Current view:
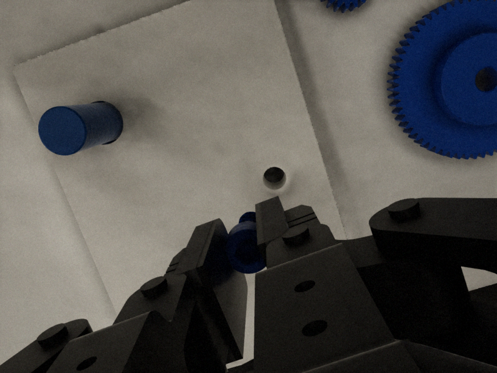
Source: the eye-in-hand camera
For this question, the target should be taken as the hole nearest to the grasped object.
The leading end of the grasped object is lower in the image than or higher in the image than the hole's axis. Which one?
Lower

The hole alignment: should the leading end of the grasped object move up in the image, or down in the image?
Up

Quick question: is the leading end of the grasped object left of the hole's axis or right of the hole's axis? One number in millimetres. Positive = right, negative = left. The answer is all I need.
-8.2

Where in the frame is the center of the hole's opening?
(274, 178)

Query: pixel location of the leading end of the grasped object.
(251, 222)

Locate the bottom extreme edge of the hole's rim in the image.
(274, 189)

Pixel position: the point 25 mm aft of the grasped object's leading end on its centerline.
(248, 250)

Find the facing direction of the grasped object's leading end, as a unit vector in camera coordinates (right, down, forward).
[0.04, -0.20, 0.98]

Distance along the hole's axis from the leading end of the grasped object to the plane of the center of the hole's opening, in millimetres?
Hard to tell from nearly end-on: probably 32 to 51 mm. A look from the side would settle it.

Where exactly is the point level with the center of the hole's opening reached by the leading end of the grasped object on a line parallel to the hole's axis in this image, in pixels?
(254, 193)
